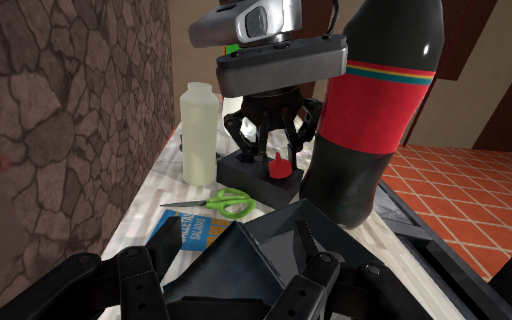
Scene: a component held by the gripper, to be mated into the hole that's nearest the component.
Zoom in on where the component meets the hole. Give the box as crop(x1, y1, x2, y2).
crop(220, 140, 320, 240)
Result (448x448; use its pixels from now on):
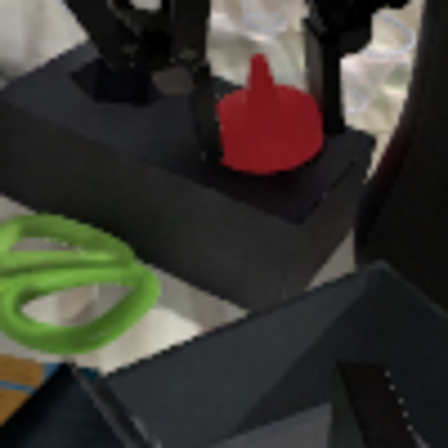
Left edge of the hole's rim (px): [208, 125]
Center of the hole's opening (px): [266, 137]

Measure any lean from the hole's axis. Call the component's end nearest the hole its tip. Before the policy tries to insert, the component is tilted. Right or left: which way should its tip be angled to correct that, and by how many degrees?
Left, 14 degrees

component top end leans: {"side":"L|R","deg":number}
{"side":"L","deg":14}
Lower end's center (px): [267, 140]
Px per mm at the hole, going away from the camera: 1.3
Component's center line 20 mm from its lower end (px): [261, 92]

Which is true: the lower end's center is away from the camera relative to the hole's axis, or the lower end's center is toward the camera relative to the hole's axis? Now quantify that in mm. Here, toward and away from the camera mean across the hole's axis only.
Unclear from this view: somewhere between 24 mm toward and 10 mm toward. A closer look or another angle would help.
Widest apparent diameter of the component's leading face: 112 px
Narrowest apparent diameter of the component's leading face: 62 px
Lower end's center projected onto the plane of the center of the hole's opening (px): [264, 155]

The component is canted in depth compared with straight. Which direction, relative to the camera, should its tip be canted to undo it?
Toward the camera
